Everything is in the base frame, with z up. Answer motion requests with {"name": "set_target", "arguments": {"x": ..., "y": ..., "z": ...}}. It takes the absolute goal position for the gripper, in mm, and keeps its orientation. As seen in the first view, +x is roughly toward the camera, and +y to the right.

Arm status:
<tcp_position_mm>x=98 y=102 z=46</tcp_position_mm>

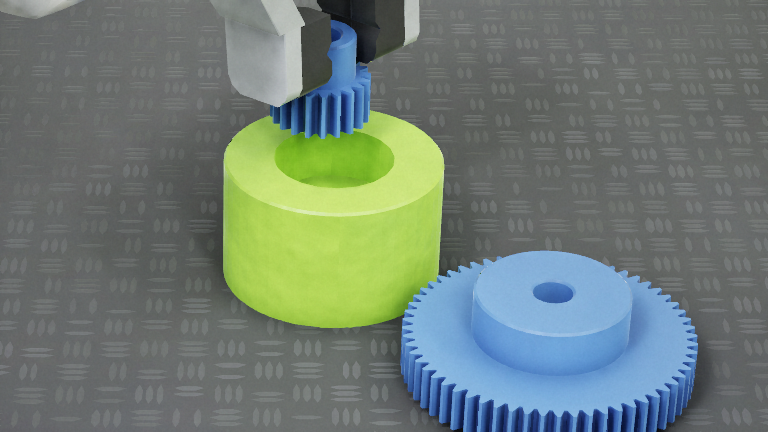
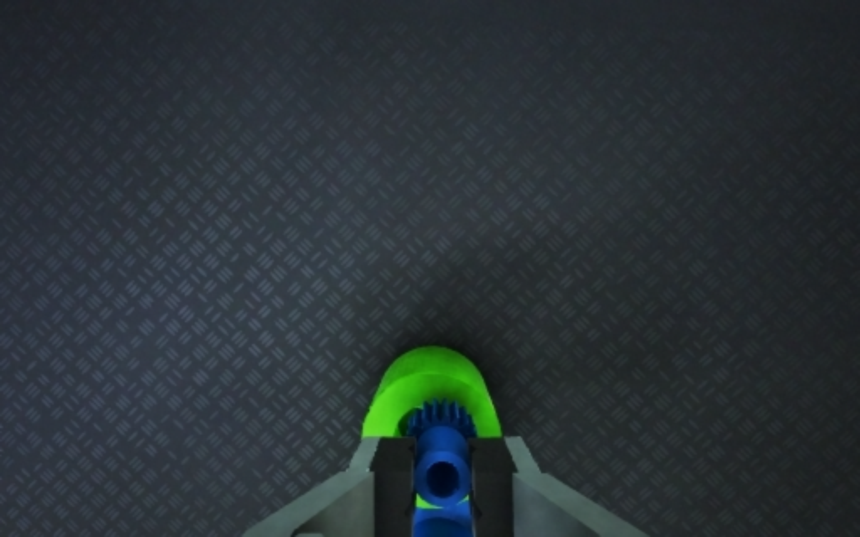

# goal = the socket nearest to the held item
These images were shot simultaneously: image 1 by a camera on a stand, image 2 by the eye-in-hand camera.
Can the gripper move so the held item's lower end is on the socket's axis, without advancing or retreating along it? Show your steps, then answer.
Now at x=98 y=102 z=46
Move by x=8 y=3 z=0
x: 98 + 8 = 106
y: 102 + 3 = 105
z: 46 + 0 = 46
So: {"name": "set_target", "arguments": {"x": 106, "y": 105, "z": 46}}

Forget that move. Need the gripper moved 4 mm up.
{"name": "set_target", "arguments": {"x": 98, "y": 102, "z": 50}}
